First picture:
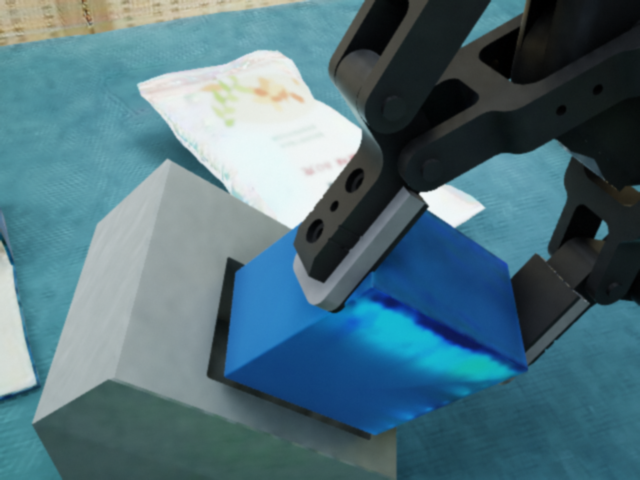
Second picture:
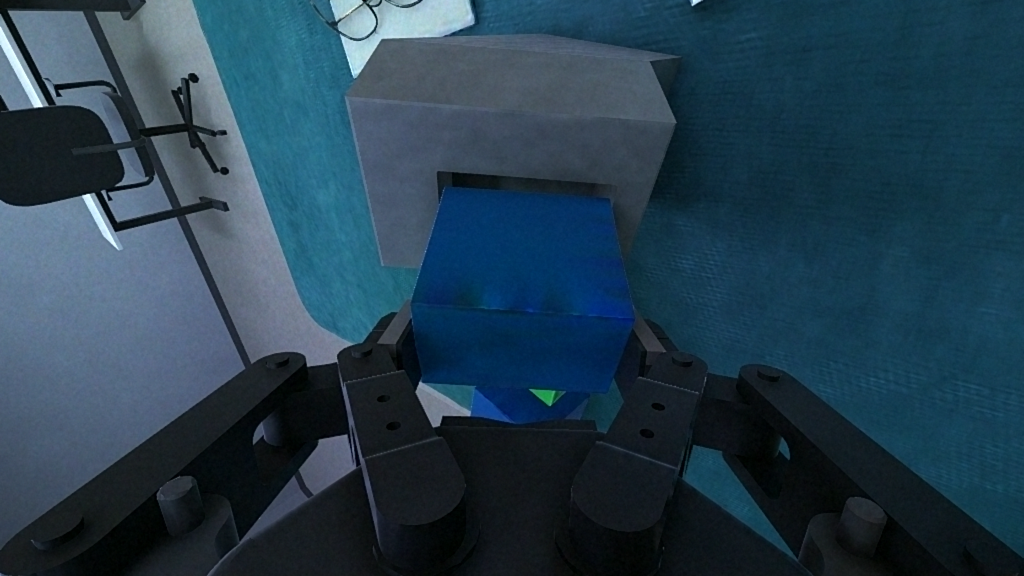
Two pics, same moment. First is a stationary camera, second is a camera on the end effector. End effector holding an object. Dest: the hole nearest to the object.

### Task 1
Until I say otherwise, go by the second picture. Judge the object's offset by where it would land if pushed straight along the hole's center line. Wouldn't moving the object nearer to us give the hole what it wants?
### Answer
Yes
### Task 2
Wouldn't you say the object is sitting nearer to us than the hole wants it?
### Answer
No
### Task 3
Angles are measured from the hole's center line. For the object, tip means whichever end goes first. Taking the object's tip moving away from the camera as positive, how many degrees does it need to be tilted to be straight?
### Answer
-4°
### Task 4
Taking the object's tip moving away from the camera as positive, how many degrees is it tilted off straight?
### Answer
4°
